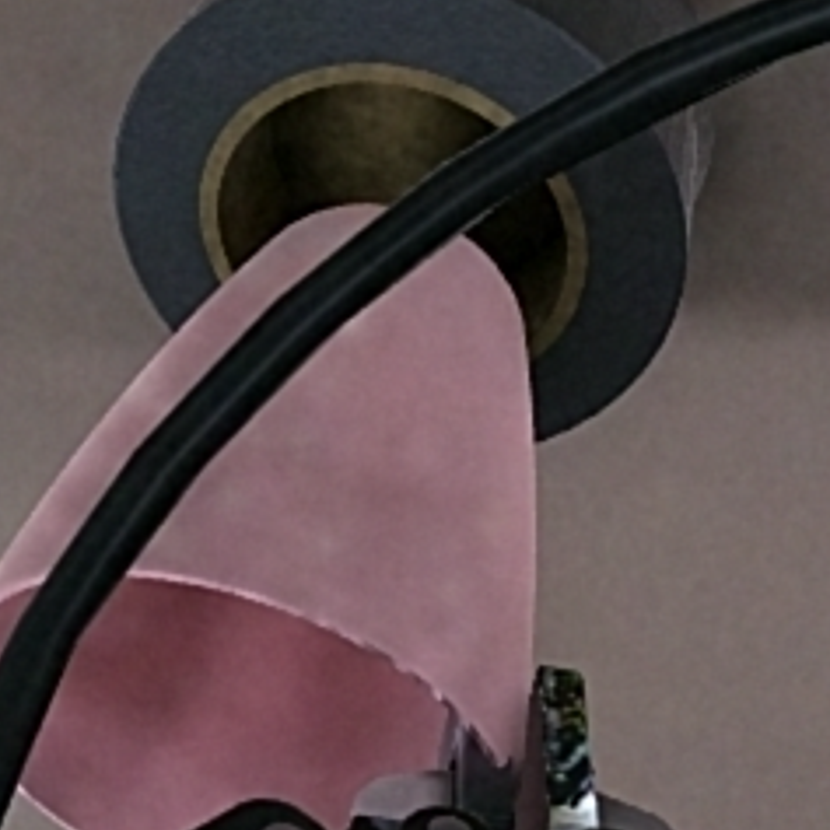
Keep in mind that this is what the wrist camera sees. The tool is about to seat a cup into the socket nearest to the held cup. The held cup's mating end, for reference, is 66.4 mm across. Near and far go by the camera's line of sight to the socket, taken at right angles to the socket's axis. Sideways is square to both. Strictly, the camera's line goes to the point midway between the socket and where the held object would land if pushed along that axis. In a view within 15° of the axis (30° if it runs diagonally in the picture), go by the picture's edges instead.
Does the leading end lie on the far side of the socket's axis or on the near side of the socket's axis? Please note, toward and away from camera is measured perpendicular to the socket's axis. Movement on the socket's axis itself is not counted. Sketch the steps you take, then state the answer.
Leading end at (386, 318), socket at (388, 242)
Gap along the axis ≈ 4.0 mm
Pushed straight in, it lands at (391, 306)
Its miss has a component of 58.4 px to the far side
Scale that way ≈ 4.13 px/mm
Offset = 58.4 / 4.13 = 14.1 mm
Answer: Far side
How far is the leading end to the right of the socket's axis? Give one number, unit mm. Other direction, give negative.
5.0
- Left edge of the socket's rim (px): (221, 178)
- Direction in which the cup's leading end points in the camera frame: [0.13, -0.65, 0.75]
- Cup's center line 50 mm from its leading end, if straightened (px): (318, 504)
